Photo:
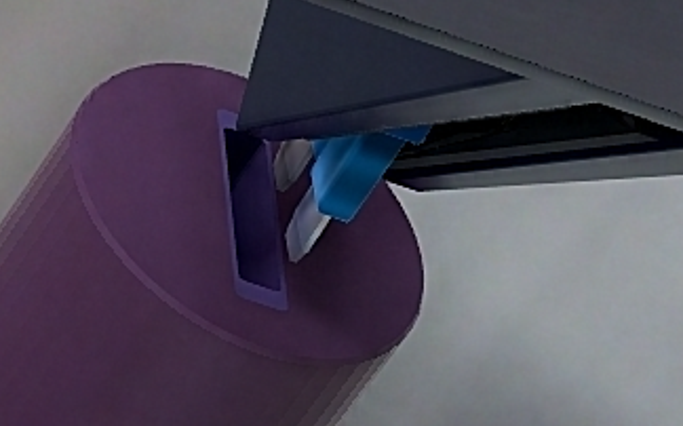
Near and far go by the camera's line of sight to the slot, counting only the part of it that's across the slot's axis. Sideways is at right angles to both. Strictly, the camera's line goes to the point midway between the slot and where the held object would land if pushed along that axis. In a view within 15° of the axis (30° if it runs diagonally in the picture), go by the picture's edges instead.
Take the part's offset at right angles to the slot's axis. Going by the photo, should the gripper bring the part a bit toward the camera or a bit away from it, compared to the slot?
A bit away from the camera, 3.9 mm.
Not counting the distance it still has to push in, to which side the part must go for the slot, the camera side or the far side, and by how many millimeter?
To the far side, 3.9 mm.
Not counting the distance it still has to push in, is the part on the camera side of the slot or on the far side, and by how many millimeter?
On the camera side, 3.9 mm.
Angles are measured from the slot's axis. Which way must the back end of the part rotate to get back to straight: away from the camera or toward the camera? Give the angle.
Toward the camera, 4.8°
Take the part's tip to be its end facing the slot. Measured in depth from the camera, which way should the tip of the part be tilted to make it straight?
Away from the camera
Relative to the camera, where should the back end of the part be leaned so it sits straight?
Toward the camera
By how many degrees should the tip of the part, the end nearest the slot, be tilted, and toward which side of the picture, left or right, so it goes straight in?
2.6° to the left
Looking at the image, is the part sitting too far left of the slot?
No
